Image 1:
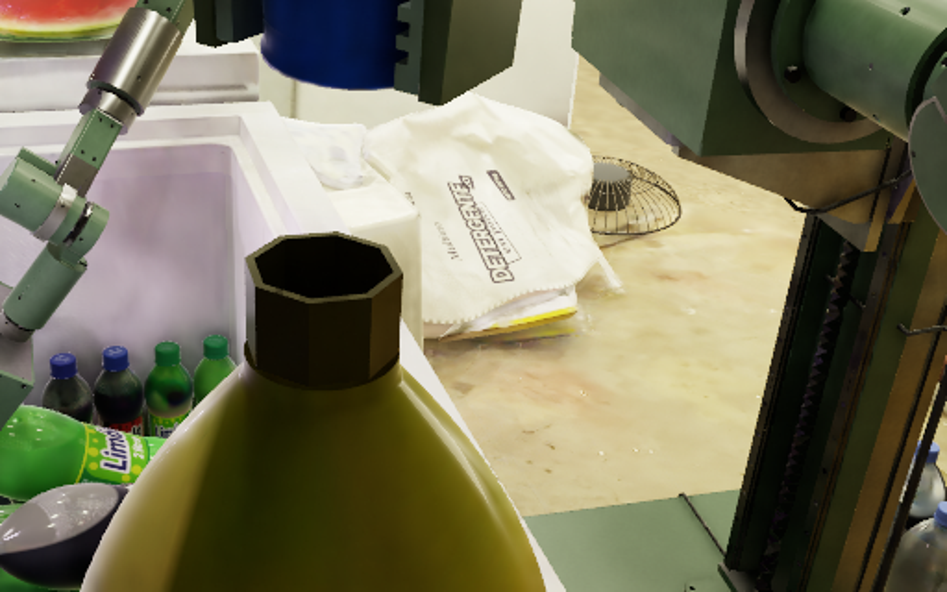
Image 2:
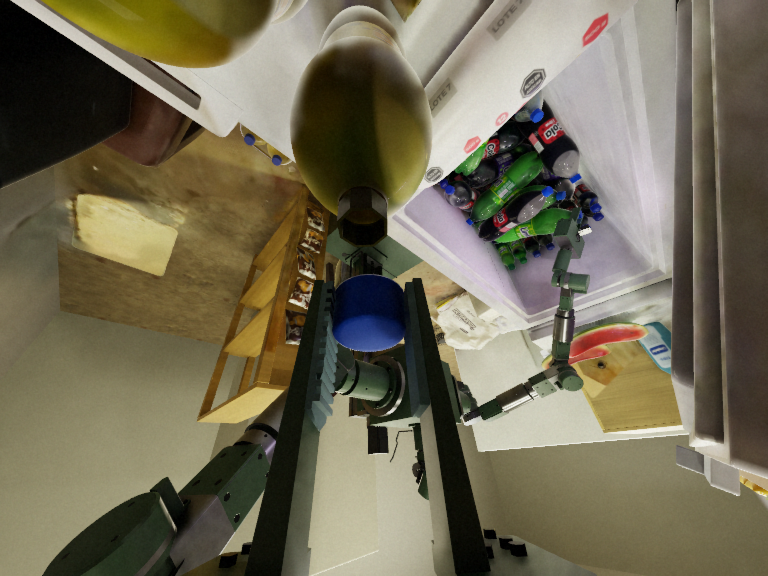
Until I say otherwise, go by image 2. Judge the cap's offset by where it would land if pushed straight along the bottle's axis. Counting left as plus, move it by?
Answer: 3 mm
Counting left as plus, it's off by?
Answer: -3 mm
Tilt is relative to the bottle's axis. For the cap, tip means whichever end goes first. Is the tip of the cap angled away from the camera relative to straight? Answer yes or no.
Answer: yes
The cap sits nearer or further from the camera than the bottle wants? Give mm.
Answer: Further, 13 mm.
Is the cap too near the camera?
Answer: No
